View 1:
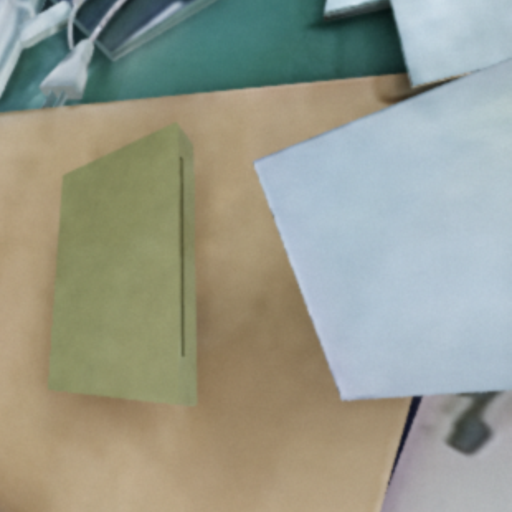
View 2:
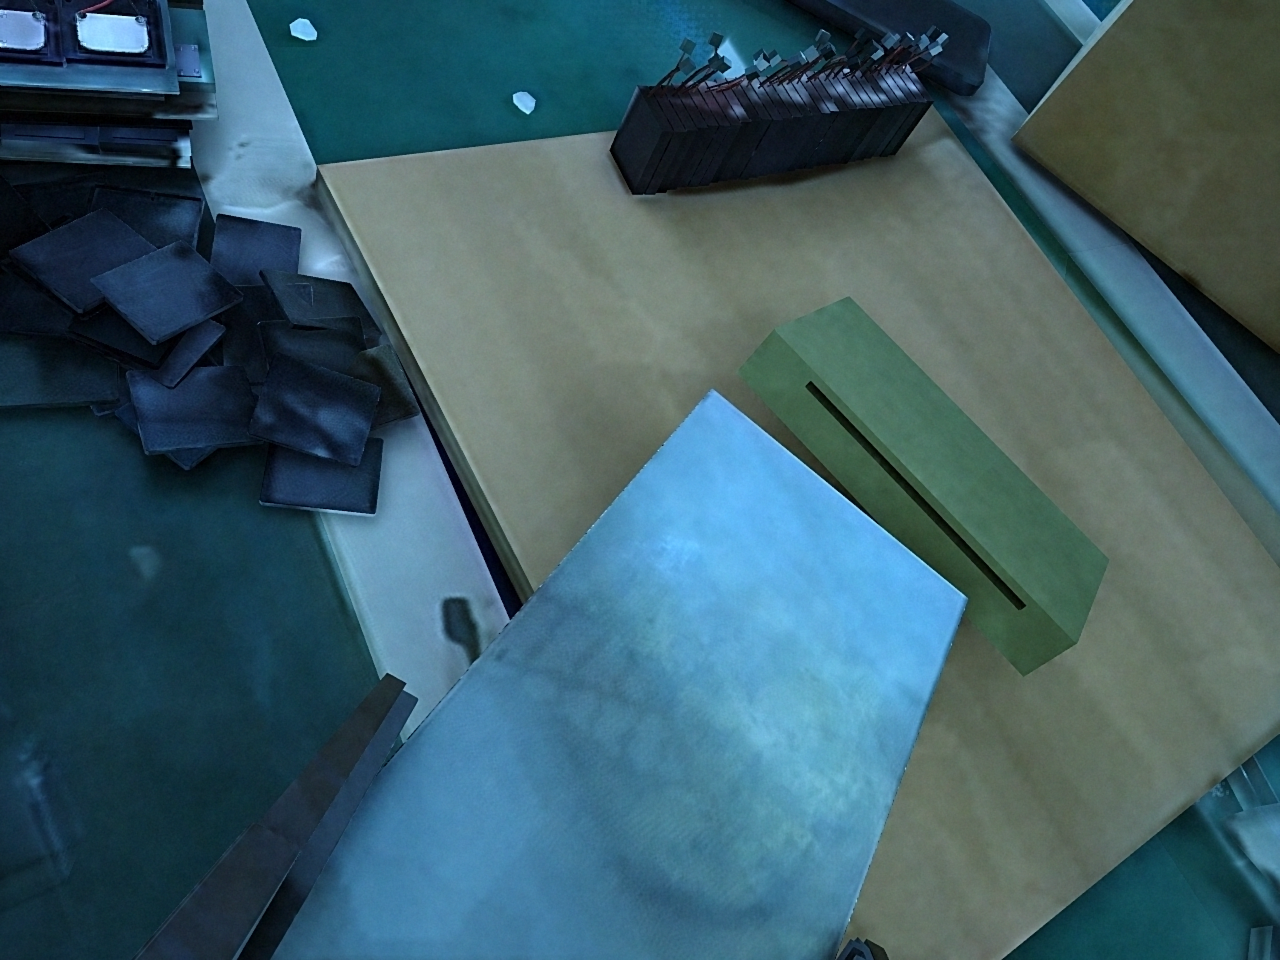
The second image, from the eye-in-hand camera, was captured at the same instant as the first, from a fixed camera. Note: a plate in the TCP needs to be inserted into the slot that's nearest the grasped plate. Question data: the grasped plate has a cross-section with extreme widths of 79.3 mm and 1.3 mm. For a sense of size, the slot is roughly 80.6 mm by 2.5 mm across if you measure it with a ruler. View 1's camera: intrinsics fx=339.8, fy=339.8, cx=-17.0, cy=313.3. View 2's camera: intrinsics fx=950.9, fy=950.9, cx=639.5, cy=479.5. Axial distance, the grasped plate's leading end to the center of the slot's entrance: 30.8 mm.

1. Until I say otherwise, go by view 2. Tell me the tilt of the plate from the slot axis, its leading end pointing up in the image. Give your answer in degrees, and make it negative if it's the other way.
+15

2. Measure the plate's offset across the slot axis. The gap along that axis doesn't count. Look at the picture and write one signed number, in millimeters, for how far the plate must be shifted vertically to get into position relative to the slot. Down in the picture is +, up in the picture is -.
+8.4 mm

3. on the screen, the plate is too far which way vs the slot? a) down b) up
b

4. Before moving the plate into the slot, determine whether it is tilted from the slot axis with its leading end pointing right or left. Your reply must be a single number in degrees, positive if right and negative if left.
-3

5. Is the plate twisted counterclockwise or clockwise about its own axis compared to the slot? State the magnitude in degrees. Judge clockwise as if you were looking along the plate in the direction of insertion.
Counterclockwise, 1°
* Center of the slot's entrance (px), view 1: [182, 251]
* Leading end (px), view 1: [291, 266]
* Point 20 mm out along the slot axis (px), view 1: [246, 238]
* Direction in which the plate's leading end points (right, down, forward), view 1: [-0.78, 0.24, 0.58]
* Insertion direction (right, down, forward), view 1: [-0.65, 0.08, 0.76]
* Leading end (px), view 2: [838, 494]
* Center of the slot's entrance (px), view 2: [912, 493]
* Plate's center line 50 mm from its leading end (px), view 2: [758, 631]
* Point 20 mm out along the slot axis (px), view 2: [887, 519]
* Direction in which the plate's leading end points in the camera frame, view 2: [0.47, -0.55, 0.69]
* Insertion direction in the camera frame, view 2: [0.53, -0.31, 0.79]
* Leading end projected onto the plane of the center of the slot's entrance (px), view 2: [881, 456]
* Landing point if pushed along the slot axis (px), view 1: [181, 282]
